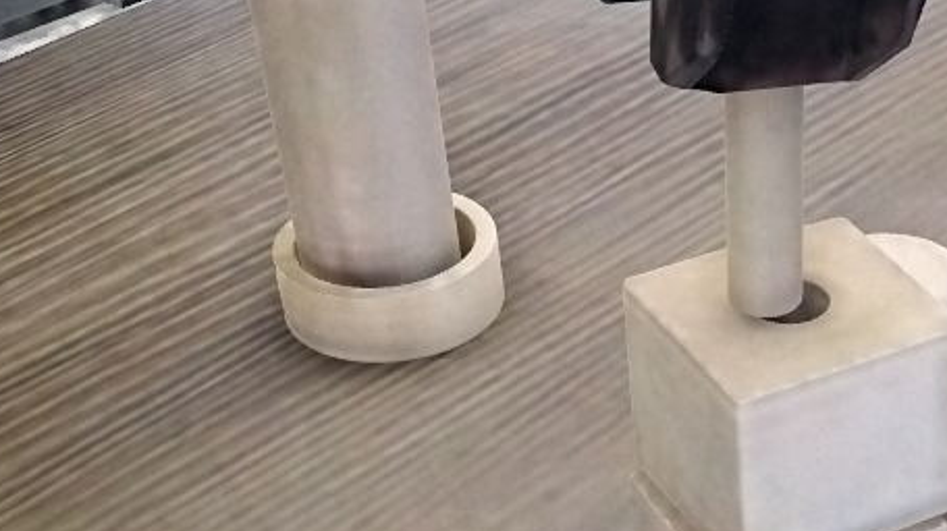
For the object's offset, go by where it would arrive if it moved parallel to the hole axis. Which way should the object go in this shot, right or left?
It should go right.
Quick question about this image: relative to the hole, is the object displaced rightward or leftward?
It's displaced leftward.
